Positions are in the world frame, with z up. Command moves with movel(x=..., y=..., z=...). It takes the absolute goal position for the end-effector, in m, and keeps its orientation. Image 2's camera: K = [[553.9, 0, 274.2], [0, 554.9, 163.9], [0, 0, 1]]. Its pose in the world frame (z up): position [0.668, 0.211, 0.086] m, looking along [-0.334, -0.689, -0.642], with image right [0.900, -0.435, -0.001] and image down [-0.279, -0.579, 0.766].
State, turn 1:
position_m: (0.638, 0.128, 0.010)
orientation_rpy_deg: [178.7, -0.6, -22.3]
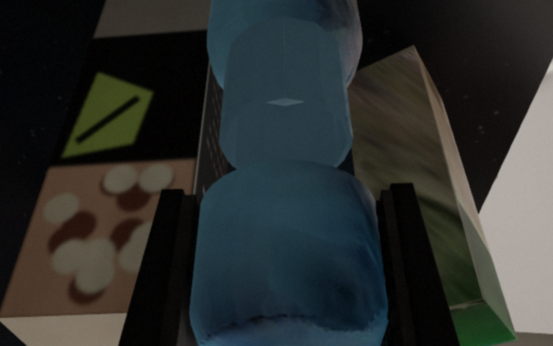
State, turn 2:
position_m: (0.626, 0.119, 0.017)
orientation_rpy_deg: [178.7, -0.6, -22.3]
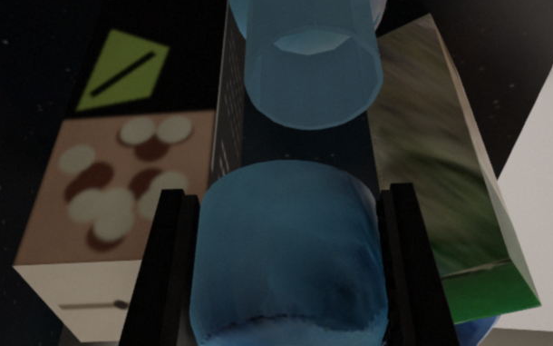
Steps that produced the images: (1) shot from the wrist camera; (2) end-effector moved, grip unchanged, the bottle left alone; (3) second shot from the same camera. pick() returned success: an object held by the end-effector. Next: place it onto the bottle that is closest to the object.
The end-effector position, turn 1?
(0.638, 0.128, 0.010)

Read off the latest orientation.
[178.7, -0.6, -22.3]
